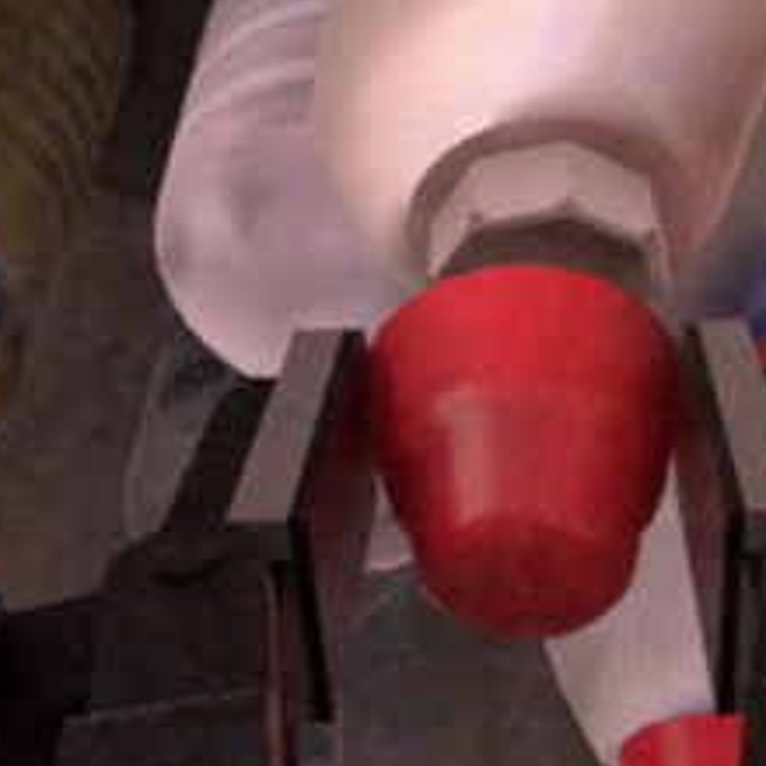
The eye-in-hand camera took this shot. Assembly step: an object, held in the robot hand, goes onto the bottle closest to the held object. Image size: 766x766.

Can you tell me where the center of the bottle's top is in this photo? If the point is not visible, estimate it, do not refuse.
[552, 298]
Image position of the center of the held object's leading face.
[523, 383]
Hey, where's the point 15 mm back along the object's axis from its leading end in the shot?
[525, 484]
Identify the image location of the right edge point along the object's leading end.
[682, 380]
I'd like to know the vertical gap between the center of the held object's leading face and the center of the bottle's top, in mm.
13.4
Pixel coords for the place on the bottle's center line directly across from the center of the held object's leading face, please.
[554, 384]
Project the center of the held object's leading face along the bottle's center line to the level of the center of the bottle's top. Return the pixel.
[523, 297]
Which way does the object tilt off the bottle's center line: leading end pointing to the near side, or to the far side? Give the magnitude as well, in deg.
5 degrees to the far side
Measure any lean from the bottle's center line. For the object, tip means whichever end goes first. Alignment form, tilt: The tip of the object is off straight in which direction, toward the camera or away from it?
The tip is off straight by 5° away from the camera.
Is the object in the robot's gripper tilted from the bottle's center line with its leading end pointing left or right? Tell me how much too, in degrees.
0 degrees
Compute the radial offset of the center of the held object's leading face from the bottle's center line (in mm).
3.3
